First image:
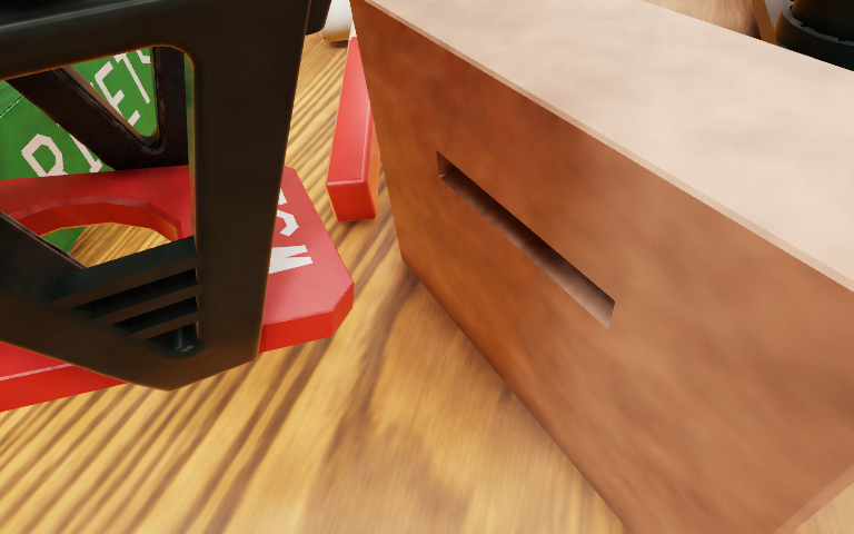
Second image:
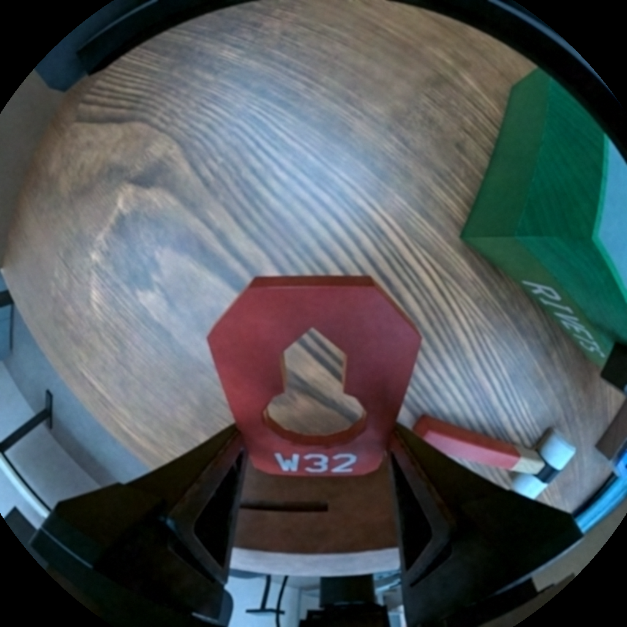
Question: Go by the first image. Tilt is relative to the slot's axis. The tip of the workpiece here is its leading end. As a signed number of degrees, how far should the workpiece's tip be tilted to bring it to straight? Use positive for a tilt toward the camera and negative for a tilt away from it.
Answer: +7.4°
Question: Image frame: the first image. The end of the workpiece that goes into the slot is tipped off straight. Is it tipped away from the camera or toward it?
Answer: away
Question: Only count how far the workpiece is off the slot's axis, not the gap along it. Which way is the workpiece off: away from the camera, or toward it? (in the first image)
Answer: away
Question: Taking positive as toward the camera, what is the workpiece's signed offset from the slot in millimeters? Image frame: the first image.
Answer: -18.9 mm
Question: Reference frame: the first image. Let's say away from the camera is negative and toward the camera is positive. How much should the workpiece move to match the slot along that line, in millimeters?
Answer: +18.9 mm
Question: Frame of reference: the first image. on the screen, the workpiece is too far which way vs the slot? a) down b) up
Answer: b
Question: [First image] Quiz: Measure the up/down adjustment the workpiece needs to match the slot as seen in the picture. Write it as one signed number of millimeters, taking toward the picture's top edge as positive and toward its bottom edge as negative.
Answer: -16.6 mm
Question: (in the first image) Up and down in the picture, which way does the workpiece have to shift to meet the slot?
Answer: Down
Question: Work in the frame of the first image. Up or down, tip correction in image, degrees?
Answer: Up 15.6°
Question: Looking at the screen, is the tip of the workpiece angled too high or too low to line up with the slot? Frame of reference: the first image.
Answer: Too low
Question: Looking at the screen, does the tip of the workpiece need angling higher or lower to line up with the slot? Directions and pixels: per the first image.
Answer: Higher
